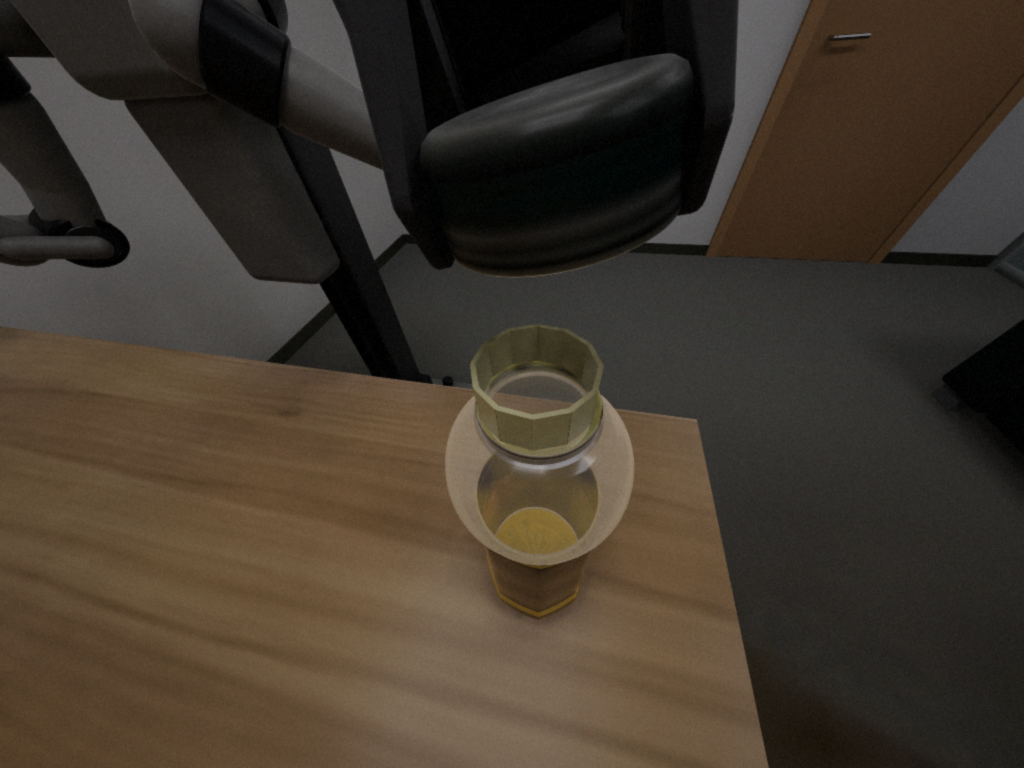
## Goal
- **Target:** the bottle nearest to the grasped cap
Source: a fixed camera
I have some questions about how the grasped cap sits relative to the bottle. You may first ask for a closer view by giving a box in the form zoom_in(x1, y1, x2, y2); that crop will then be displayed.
zoom_in(240, 0, 810, 570)
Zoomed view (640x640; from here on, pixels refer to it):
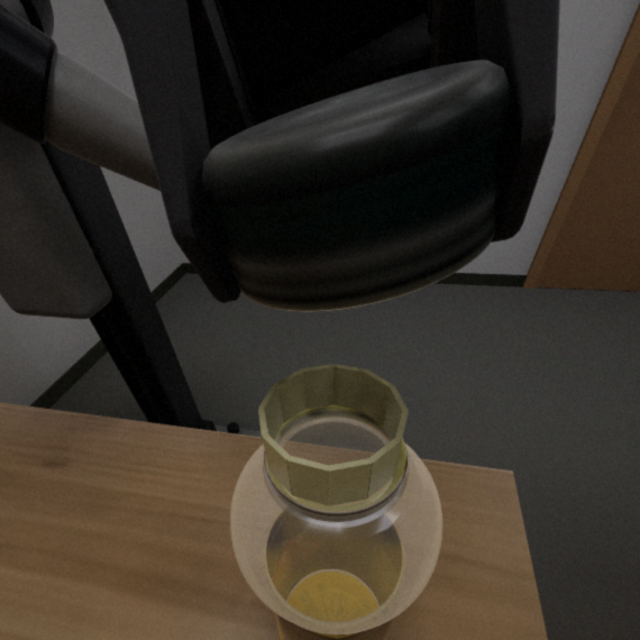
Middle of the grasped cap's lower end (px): [356, 247]
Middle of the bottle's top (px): [331, 409]
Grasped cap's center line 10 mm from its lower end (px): [347, 177]
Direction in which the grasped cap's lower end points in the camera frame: [0.24, 0.67, 0.70]
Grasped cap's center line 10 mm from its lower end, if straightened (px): [359, 175]
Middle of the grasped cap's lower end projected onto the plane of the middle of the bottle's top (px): [348, 401]
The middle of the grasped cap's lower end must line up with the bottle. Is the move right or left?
Left
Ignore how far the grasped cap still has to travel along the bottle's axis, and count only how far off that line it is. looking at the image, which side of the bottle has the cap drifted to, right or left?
right
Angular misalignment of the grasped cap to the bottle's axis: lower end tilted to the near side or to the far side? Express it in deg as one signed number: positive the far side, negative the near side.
-1
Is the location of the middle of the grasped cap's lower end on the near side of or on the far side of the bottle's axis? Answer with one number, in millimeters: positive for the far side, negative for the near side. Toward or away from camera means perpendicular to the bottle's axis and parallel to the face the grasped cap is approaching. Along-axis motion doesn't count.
3.0
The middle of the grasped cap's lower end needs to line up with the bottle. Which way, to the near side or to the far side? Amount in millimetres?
3.0 mm to the near side
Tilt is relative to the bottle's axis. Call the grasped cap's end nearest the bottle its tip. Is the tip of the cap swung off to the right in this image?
Yes.
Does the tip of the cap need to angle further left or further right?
Further left
